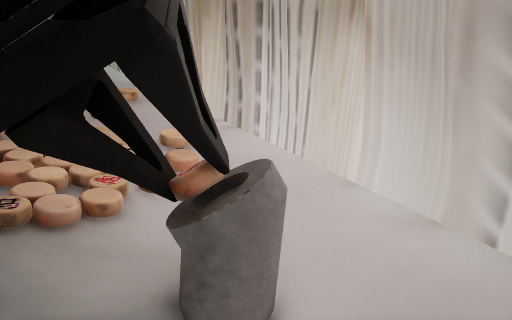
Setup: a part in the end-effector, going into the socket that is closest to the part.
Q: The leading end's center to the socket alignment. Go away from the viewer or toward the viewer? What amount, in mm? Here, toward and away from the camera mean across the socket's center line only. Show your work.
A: Leading end at (204, 187), socket at (218, 191)
Gap along the axis ≈ 4.0 mm
Pushed straight in, it lands at (208, 194)
Its miss has a component of 1.8 px away from the viewer
Scale that way ≈ 0.52 px/mm
Offset = 1.8 / 0.52 = 3.5 mm
Answer: Toward, 3.5 mm
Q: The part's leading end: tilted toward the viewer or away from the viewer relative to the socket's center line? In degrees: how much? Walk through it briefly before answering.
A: If it were straight, the part would be seen about 78° from end-on
It's seen about 84° from end-on
Its rear end leans 84 - 78 = 6° away from the viewer, so its leading end points toward the viewer
Answer: Toward, 6°
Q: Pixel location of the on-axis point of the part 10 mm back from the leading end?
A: (192, 168)
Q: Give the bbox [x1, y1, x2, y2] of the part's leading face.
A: [178, 172, 229, 203]
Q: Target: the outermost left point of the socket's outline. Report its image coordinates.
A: (188, 209)
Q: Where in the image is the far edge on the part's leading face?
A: (202, 184)
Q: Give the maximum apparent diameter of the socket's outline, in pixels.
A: 70 px
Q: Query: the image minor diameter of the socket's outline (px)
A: 16 px
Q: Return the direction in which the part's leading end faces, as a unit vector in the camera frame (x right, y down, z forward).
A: [0.50, 0.86, 0.12]
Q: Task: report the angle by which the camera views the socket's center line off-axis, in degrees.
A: 76°
